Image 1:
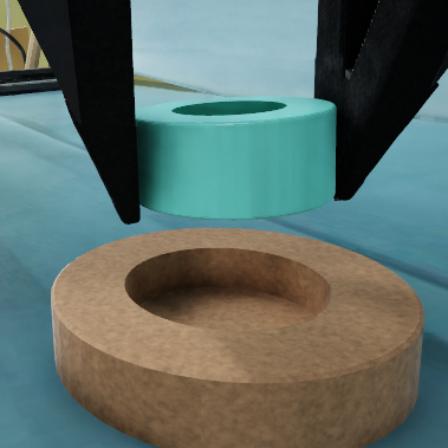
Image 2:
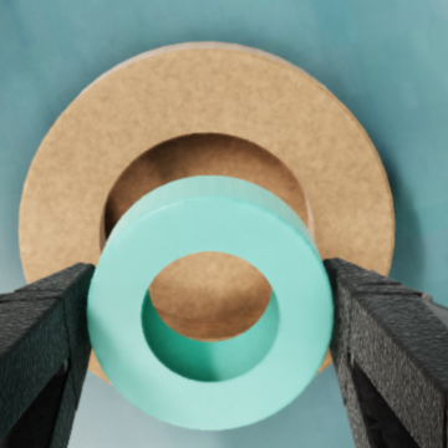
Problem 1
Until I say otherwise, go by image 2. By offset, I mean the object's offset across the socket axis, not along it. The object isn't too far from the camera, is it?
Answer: Yes, it is.

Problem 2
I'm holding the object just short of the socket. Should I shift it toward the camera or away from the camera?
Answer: I should shift it toward the camera.
